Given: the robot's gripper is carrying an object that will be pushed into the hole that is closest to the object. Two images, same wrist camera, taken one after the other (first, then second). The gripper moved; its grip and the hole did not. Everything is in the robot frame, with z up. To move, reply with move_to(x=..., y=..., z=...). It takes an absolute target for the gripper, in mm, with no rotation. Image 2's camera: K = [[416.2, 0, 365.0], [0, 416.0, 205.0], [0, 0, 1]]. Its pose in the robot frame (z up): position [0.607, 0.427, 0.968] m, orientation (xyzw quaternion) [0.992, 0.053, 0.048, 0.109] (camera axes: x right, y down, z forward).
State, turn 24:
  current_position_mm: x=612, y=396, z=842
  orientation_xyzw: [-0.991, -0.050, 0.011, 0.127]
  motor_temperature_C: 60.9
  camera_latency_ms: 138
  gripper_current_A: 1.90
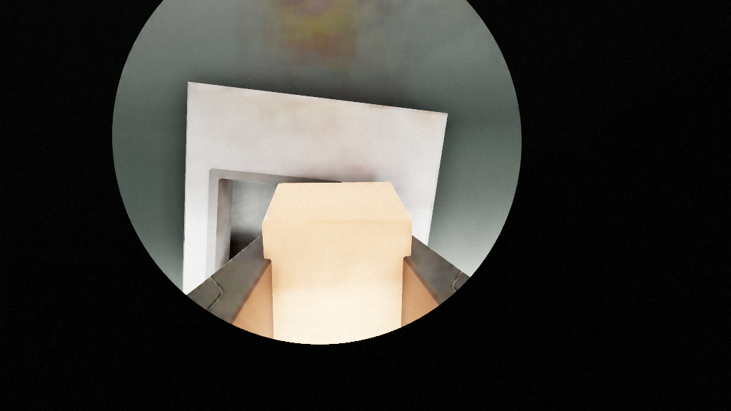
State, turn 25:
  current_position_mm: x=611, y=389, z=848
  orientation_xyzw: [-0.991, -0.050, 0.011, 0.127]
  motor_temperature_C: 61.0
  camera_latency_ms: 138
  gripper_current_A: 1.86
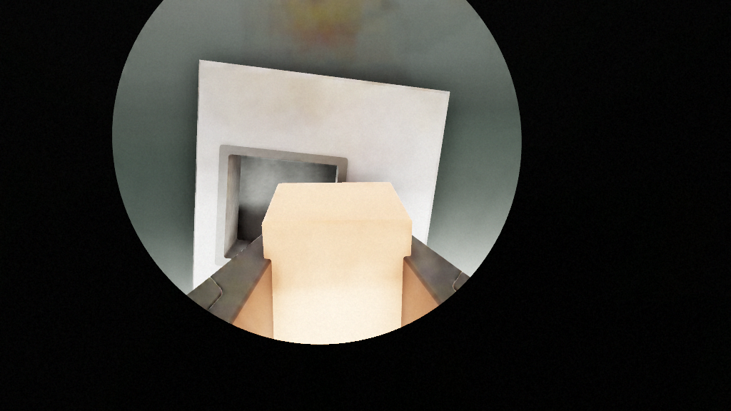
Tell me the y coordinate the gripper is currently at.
389

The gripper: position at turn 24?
x=612, y=396, z=842

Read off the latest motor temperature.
61.0 C
